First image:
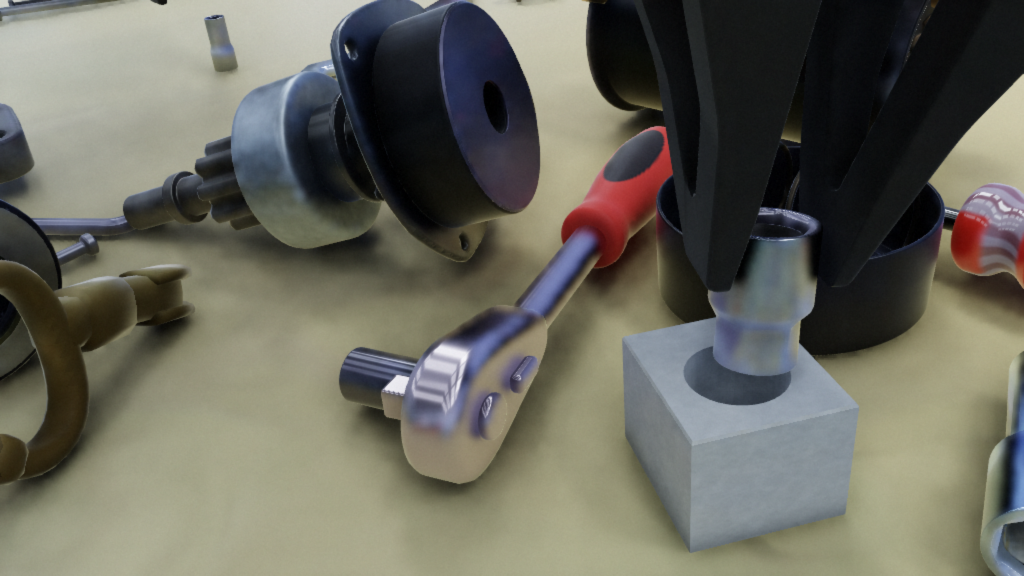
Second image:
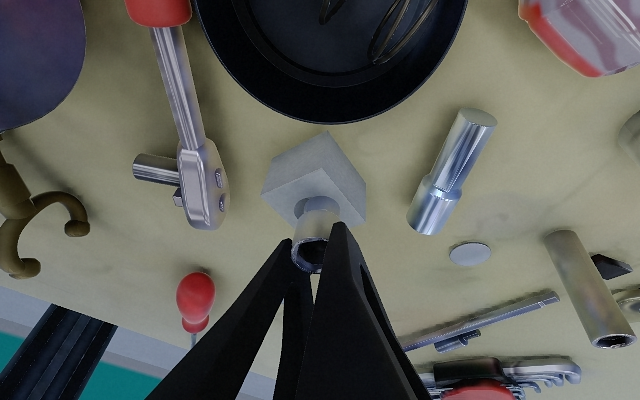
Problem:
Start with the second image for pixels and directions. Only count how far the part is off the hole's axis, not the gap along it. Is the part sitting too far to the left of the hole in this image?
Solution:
No
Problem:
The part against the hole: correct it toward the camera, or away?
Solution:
away
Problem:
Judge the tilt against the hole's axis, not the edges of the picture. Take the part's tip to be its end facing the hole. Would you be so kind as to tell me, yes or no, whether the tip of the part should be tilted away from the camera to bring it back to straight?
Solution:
No
